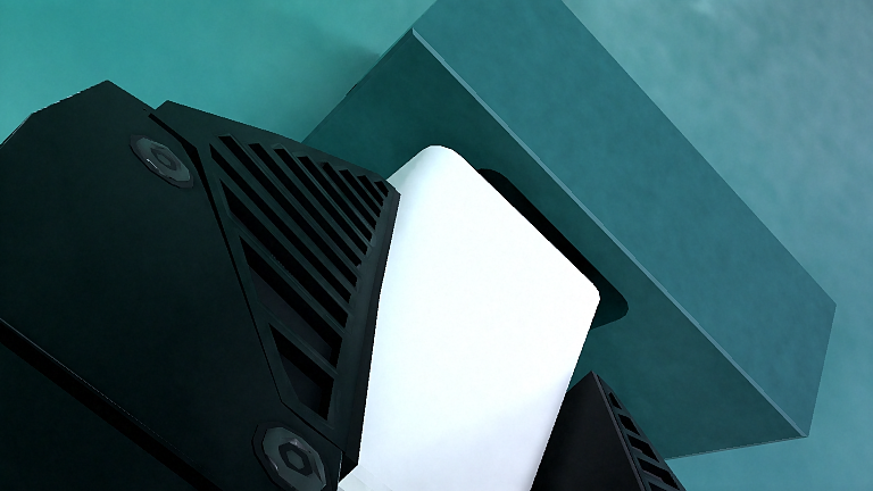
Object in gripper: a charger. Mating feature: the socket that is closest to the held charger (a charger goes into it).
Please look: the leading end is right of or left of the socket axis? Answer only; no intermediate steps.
Left

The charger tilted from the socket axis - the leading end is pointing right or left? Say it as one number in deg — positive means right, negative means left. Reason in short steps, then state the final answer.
Leading end at [481, 247]
30 mm back along its center line: [409, 381]
If it were straight, that would be at [395, 381]
The difference has a component of 11.7 px right
At about 6.88 px/mm, that's 11.7 / 6.88 = 1.7 mm
Its rear end leans asin(1.7 / 30) = 3° that way, so its leading end points left
=> -3

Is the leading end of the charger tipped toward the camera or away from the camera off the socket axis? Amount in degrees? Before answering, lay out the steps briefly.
Leading end at [481, 247]
30 mm back along its center line: [409, 381]
If it were straight, that would be at [395, 381]
The difference has a component of 6.3 px toward the camera
At about 3.26 px/mm, that's 6.3 / 3.26 = 1.9 mm
Its rear end leans asin(1.9 / 30) = 4° that way, so its leading end points away from the camera
=> Away, 4 degrees

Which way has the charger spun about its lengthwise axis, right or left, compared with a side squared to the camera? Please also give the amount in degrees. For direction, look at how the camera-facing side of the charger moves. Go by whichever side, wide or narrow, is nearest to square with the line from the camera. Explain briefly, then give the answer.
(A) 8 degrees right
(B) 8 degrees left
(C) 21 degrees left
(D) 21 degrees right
Across its leading end, its midline runs from [397, 168] to [560, 320]
Square to the camera, that would run from [380, 192] to [583, 302]
So it's rolled about 21° right
=> D

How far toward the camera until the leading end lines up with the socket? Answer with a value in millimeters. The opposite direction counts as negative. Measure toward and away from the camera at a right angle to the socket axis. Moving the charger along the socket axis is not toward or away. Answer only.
-17.7

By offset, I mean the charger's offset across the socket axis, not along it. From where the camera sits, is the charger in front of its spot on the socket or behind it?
in front

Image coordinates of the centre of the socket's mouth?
[520, 261]

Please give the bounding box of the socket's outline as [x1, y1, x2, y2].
[410, 160, 639, 346]

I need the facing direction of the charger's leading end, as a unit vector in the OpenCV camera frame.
[0.39, -0.65, 0.66]

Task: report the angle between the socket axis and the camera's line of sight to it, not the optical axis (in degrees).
50 degrees

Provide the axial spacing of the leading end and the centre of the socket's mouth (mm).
16.3 mm

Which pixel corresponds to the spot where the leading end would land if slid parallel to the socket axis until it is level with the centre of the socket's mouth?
[519, 188]
